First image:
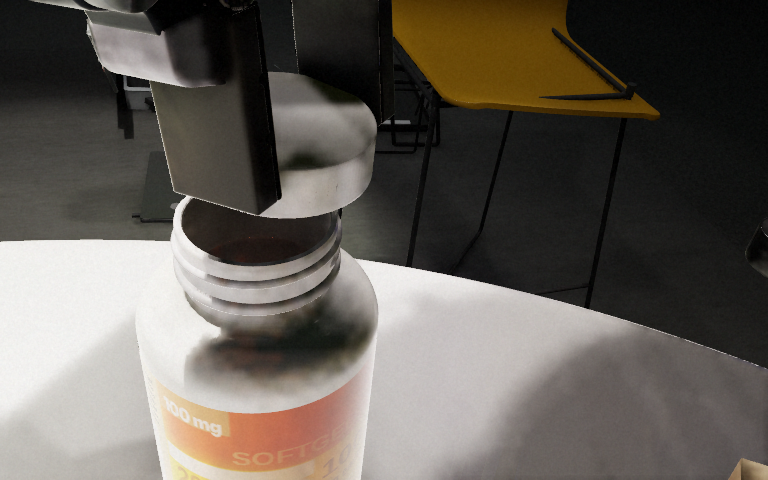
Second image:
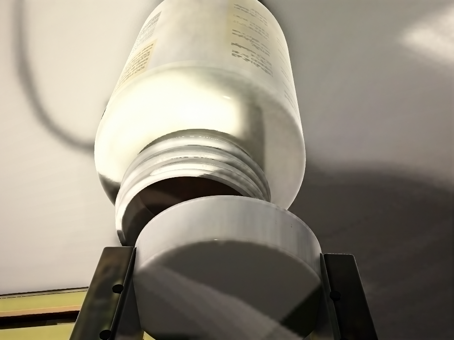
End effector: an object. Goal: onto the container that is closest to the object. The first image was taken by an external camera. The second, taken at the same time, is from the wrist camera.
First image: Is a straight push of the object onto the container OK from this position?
No. Tilt the object's rear end 3° left and 2° away from the camera, pivoting on its leading end. Shift the object 5.3 mm left and 6.7 mm toward the camera. Then push it straight on.
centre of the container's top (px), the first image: [256, 215]
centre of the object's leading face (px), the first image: [280, 161]
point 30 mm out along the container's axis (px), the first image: [252, 87]
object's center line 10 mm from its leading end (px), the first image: [282, 121]
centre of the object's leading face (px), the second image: [227, 263]
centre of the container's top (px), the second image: [191, 231]
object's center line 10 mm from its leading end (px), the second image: [226, 301]
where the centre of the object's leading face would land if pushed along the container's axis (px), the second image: [228, 233]
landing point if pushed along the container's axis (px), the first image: [280, 197]
